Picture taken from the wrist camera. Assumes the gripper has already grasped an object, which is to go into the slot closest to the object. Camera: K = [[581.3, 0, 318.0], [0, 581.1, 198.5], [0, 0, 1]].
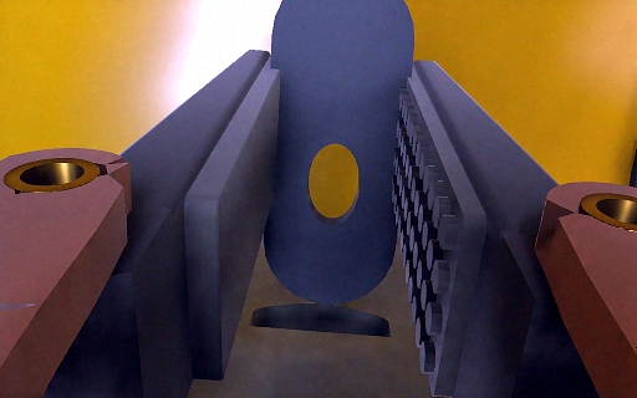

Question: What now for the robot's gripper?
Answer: Tilt the object's tail end 8 degrees towards the camera, pivoting on its leading end. Move the object 9.4 mm away from the camera. Then slide it straight in.
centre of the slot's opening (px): [320, 317]
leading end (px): [325, 299]
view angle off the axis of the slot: 60 degrees
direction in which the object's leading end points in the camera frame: [-0.06, 0.98, 0.18]
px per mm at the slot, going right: 4.9
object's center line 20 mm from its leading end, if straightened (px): [333, 194]
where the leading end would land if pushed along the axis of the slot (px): [322, 342]
